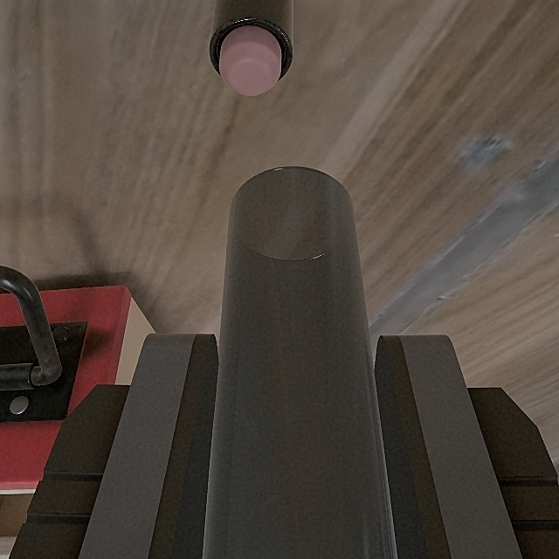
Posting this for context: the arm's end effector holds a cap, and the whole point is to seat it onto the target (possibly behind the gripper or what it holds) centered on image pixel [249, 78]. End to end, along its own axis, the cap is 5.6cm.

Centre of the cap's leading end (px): [291, 217]
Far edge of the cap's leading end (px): [288, 261]
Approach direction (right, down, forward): [0.01, -0.83, 0.56]
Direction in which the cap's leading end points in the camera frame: [0.00, -0.73, 0.69]
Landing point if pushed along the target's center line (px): [292, 68]
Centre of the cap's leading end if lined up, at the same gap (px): [240, 226]
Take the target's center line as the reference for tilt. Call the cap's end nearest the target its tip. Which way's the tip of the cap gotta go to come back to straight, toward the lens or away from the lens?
Toward
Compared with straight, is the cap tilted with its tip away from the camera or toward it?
It's tilted with its tip away from the camera.
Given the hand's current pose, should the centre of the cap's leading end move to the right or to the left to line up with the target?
Left
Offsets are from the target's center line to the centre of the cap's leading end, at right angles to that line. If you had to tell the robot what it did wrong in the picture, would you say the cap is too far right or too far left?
I'd say it's too far right.
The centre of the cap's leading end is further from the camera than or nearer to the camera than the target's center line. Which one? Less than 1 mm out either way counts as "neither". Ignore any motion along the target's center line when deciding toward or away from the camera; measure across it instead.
Nearer
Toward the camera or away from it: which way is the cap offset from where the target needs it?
Toward
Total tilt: 10°
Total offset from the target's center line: 8.2 mm
